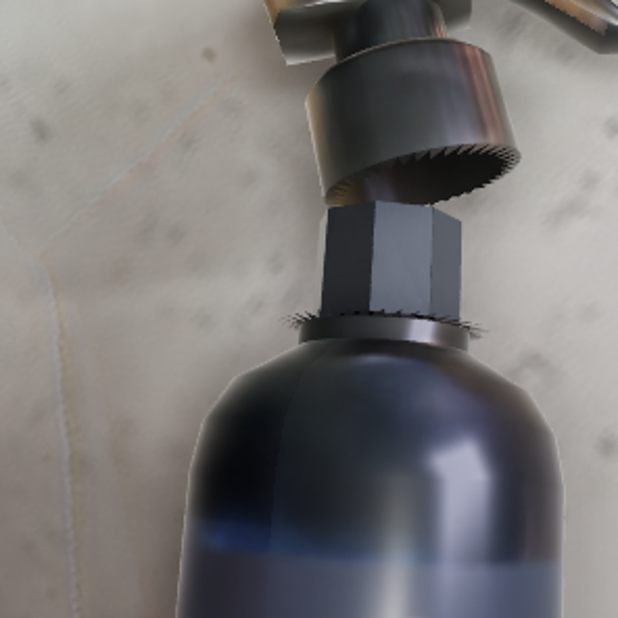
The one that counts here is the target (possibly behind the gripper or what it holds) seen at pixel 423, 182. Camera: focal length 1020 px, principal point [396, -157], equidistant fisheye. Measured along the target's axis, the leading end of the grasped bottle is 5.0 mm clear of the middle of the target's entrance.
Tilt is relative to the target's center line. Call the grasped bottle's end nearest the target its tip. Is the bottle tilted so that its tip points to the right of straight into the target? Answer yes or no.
yes
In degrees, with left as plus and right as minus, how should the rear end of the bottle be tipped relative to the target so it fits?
-14°
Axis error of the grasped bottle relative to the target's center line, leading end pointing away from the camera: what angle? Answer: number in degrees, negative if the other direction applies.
4
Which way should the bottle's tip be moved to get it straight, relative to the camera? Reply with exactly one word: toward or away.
toward
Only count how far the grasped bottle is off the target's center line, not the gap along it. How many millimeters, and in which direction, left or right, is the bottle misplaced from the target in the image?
6.1 mm, left
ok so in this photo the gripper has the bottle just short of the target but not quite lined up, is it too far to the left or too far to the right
too far to the left
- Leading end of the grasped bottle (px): [389, 223]
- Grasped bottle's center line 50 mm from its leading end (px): [371, 567]
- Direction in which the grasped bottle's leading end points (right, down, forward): [0.04, -0.78, 0.62]
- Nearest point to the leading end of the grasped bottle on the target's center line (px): [431, 214]
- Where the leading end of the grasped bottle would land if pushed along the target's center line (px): [382, 191]
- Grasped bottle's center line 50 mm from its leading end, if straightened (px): [468, 558]
